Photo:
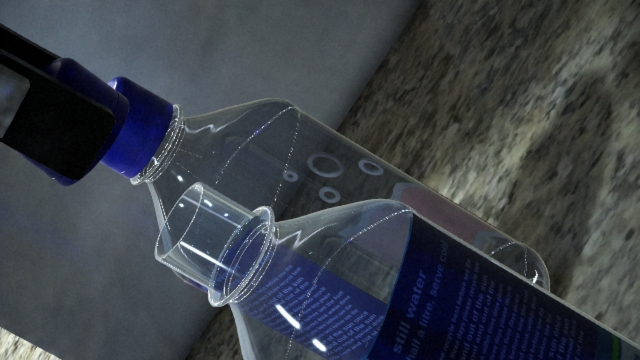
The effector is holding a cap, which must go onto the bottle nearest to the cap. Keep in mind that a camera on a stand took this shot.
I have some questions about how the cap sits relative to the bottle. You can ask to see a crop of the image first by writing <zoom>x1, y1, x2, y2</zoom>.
<zoom>30, 70, 270, 310</zoom>
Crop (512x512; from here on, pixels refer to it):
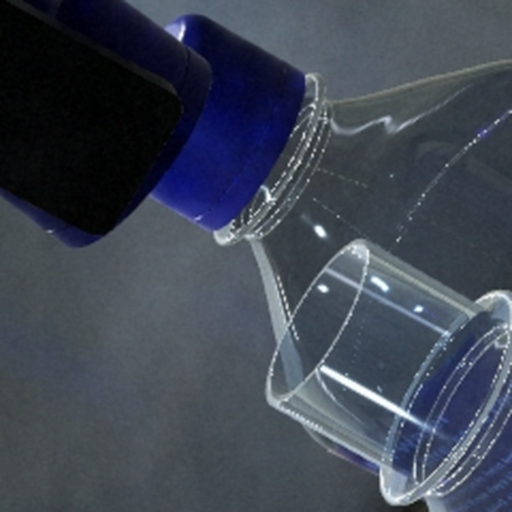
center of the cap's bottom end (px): [137, 154]
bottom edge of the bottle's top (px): [270, 406]
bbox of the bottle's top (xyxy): [266, 239, 371, 406]
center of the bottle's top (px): [318, 322]
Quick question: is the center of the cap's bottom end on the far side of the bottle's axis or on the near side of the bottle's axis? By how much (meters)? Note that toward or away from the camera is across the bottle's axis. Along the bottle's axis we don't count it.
far side, 0.0080 m
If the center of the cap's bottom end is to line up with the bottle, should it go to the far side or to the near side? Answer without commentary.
near side
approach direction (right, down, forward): [0.81, 0.48, 0.33]
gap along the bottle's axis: 0.0305 m
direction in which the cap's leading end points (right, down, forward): [0.73, 0.57, 0.38]
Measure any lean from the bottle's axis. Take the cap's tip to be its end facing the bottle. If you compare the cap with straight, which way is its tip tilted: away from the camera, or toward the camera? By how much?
Away from the camera, 4 degrees
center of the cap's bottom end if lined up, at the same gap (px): [121, 210]
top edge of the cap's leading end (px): [206, 60]
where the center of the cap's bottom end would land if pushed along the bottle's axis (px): [331, 265]
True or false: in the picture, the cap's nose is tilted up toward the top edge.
False
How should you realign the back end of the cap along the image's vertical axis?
Tilt it down
